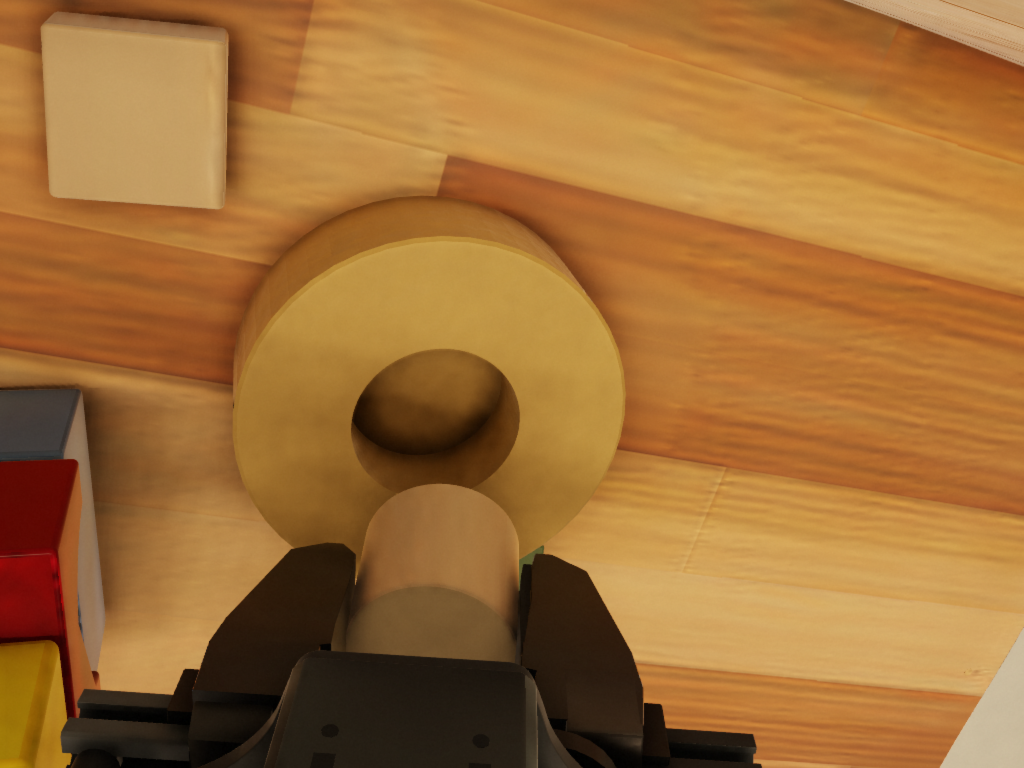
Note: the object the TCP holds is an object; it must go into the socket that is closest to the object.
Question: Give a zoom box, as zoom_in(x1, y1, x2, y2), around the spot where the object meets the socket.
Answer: zoom_in(170, 238, 700, 768)
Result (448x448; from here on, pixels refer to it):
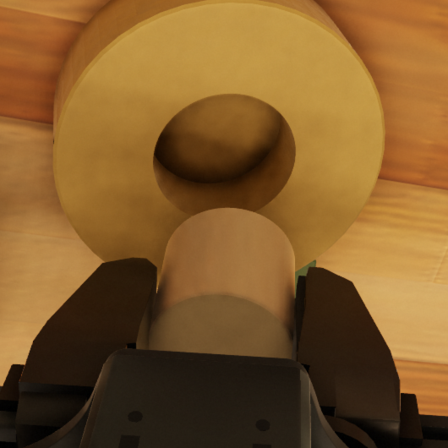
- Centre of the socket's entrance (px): (225, 159)
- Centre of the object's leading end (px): (230, 260)
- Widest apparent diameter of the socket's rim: 144 px
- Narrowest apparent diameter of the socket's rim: 124 px
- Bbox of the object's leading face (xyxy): [165, 206, 294, 310]
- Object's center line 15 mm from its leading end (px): (225, 304)
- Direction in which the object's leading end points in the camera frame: [0.01, -0.49, 0.87]
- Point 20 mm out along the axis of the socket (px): (240, 204)
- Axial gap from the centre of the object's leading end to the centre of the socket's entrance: 16.2 mm
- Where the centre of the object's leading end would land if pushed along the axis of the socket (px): (219, 221)
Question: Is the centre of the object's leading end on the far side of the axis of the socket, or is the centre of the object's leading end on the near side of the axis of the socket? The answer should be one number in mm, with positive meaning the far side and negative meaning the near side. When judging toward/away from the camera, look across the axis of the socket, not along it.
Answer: 16.0
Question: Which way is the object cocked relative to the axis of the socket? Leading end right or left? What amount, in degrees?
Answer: 13 degrees right
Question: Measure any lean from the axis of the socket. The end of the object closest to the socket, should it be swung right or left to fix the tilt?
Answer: It should be swung left.
